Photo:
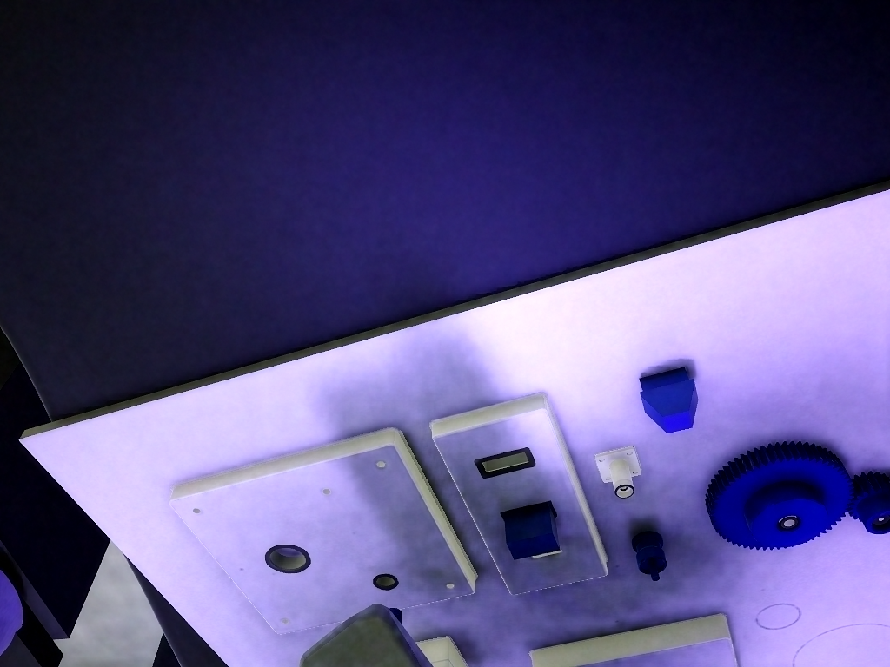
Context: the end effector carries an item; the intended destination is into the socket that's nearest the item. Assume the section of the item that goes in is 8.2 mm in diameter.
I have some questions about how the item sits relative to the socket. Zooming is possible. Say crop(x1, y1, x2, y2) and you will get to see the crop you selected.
crop(340, 530, 440, 630)
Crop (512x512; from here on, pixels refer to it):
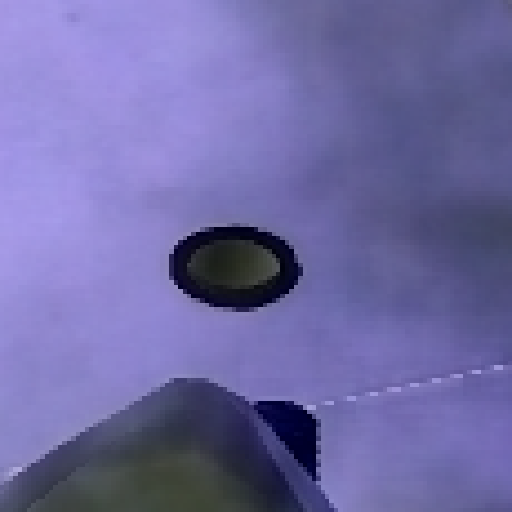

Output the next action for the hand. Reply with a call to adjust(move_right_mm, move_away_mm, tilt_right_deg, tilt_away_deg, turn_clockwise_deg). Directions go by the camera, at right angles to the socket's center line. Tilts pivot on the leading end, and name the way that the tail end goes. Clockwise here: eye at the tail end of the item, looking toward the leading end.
adjust(-4.7, 2.3, -2, -4, 0)
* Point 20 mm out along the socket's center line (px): [220, 451]
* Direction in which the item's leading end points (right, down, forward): [-0.03, -0.65, 0.76]
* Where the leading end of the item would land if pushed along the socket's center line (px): [284, 255]
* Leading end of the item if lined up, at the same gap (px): [222, 434]
